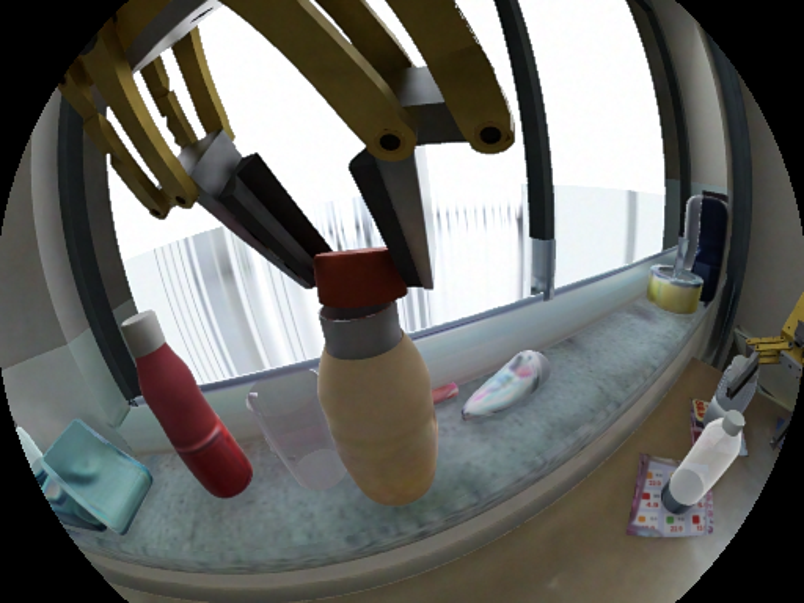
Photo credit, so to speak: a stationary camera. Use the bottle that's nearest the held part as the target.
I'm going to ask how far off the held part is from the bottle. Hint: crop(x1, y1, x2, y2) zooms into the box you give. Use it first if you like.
crop(260, 200, 430, 370)
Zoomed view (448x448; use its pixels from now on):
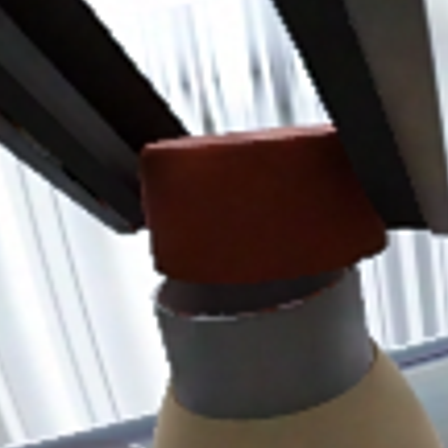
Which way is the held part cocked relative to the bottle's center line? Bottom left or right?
Left
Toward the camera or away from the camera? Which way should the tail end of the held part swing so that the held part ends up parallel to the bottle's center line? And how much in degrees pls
7° toward
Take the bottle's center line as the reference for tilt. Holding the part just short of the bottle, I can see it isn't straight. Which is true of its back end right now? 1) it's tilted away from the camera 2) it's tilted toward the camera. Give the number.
1
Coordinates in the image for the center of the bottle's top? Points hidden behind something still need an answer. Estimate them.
[253, 274]
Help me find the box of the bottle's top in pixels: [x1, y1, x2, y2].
[150, 237, 358, 321]
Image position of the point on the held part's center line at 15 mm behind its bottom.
[261, 163]
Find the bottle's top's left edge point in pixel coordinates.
[149, 293]
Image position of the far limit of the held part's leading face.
[263, 230]
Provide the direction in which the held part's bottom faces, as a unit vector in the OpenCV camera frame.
[0.07, 0.97, 0.24]
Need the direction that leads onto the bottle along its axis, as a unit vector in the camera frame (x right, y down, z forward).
[0.12, 0.92, 0.37]
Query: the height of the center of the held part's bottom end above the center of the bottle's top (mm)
3.4
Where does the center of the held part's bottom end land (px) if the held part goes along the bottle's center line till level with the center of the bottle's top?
[273, 269]
